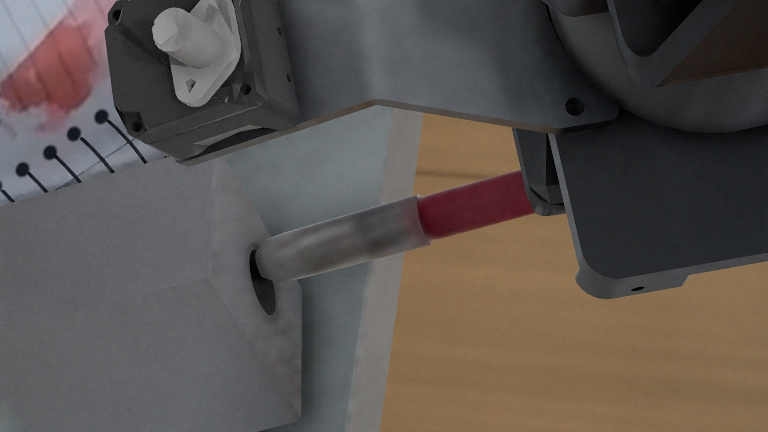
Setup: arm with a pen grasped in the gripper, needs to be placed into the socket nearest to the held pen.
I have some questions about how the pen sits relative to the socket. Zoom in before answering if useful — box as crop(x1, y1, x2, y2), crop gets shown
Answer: crop(200, 120, 460, 380)
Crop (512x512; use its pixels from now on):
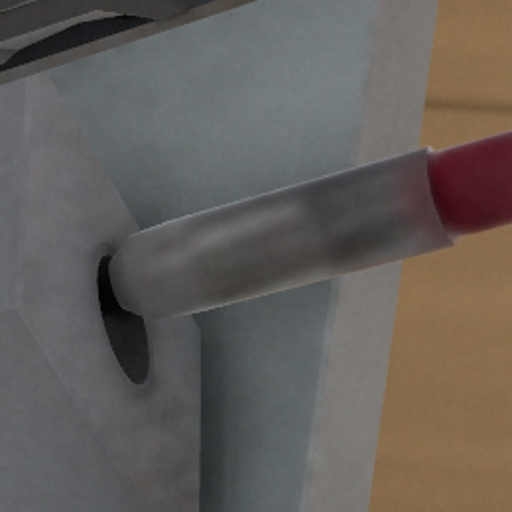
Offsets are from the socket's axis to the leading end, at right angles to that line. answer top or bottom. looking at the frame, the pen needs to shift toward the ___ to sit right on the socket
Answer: bottom
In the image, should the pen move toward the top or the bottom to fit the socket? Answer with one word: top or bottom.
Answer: bottom
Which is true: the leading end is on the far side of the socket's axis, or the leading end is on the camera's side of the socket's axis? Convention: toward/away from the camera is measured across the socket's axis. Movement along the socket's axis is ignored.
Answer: camera's side
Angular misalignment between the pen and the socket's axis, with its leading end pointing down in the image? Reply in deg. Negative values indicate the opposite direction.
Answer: 0
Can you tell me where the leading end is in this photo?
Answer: (114, 285)
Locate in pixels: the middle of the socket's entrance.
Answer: (123, 319)
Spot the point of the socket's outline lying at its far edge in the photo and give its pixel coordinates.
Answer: (142, 314)
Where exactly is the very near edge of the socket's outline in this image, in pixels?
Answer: (104, 325)
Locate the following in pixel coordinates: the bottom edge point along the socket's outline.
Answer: (141, 384)
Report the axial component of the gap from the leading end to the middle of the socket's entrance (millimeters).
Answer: 1 mm
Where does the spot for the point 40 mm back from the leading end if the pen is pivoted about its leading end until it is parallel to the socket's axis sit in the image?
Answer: (436, 196)
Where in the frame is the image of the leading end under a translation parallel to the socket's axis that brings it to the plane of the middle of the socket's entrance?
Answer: (108, 287)
